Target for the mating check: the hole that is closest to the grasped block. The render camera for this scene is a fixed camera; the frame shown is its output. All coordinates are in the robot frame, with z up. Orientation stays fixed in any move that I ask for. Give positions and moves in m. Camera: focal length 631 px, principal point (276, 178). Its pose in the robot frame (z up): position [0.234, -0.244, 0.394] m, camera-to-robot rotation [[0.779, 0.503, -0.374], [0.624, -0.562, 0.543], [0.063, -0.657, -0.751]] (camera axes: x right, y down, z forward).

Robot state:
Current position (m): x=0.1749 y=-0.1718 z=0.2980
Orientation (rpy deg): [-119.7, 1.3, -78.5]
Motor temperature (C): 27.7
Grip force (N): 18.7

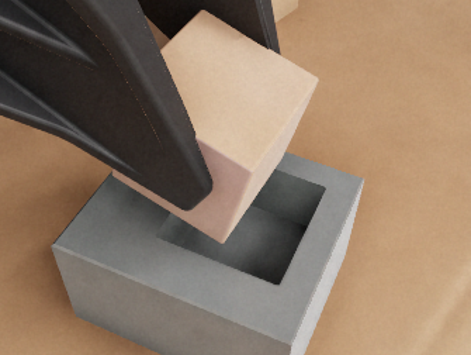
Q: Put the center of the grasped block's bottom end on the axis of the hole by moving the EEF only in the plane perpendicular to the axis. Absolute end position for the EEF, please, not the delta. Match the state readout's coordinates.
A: x=0.1876 y=-0.1712 z=0.2980
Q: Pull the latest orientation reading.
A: [-119.7, 1.3, -78.5]
